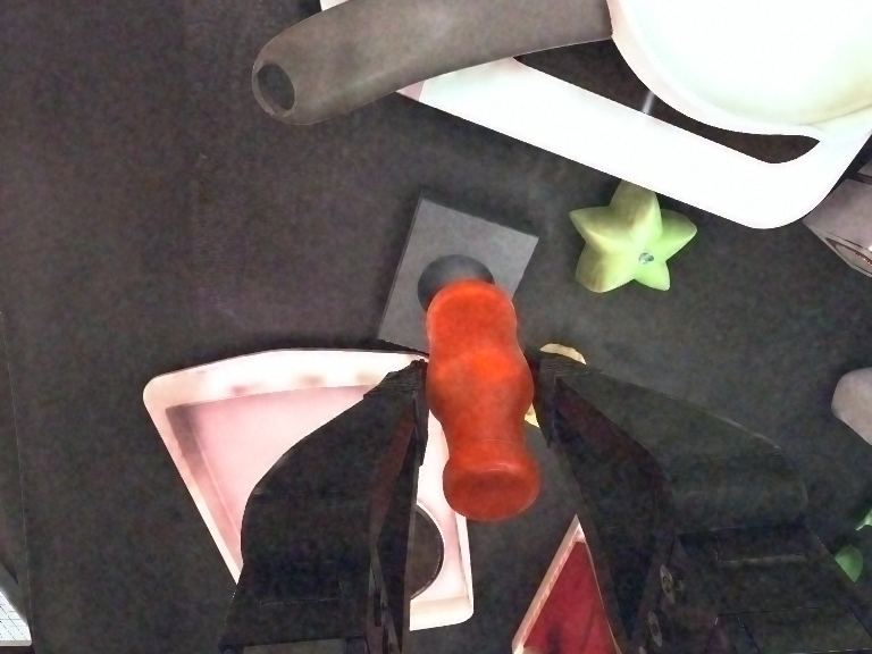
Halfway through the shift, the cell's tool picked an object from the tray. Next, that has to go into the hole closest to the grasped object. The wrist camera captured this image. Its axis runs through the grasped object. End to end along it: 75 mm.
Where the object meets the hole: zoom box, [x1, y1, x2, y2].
[300, 110, 750, 560]
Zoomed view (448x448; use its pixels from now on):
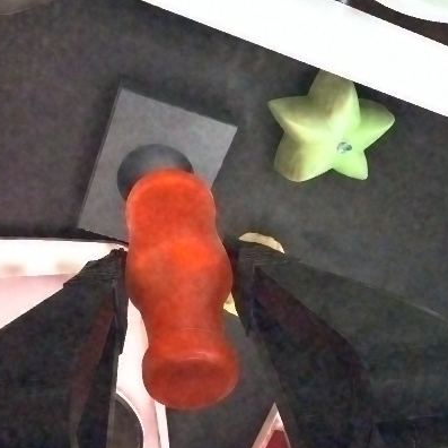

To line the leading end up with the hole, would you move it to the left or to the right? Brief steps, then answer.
Leading end at (169, 204), hole at (155, 180)
Gap along the axis ≈ 29.8 mm
Pushed straight in, it lands at (165, 170)
Its miss has a component of 10.8 px to the right
Scale that way ≈ 2.48 px/mm
Offset = 10.8 / 2.48 = 4.4 mm
=> Left

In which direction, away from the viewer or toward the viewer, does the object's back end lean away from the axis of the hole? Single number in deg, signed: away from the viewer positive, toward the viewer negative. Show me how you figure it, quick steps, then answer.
If it were straight, the object would be seen about 27° from end-on
It's seen about 31° from end-on
Its back end leans 31 - 27 = 4° away from the viewer, so its leading end points toward the viewer
=> +4

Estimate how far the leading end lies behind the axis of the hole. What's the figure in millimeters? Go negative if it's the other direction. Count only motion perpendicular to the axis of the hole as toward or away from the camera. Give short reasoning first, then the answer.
Leading end at (169, 204), hole at (155, 180)
Gap along the axis ≈ 29.8 mm
Pushed straight in, it lands at (165, 170)
Its miss has a component of 8.3 px toward the viewer
Scale that way ≈ 2.28 px/mm
Offset = 8.3 / 2.28 = 3.6 mm
=> -3.6

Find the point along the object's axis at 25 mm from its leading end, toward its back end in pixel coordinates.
(175, 247)

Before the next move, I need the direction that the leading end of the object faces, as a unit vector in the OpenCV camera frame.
[-0.01, -0.53, 0.85]

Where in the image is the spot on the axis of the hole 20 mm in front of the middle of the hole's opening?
(157, 202)

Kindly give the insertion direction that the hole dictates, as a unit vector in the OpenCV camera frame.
[0.01, -0.48, 0.88]

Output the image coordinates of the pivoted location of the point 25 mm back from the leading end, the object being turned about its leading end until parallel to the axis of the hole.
(174, 242)

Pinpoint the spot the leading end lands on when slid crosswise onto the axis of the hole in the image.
(158, 215)
